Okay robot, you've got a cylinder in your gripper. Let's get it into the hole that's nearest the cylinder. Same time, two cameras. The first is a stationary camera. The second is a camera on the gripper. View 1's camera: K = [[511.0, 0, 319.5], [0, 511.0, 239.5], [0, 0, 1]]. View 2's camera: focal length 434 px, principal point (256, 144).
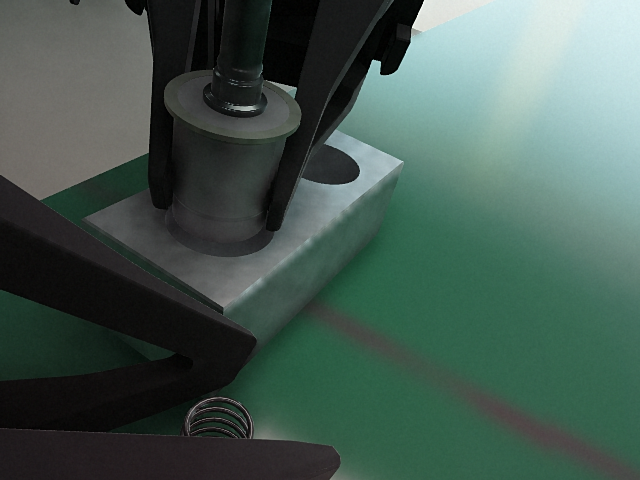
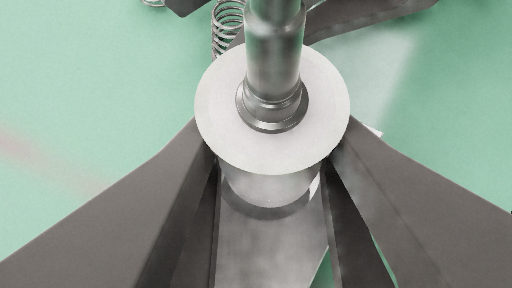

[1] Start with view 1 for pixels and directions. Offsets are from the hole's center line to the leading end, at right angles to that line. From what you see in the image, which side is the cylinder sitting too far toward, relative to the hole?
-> The left
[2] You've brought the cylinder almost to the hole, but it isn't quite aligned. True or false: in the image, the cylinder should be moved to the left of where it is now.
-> False
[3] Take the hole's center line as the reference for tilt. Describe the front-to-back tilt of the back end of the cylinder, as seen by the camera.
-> Leaning toward the camera
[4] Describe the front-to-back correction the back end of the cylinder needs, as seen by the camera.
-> Leaning away from the camera
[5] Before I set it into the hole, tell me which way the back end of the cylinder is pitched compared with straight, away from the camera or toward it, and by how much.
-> Toward the camera by 4.3°
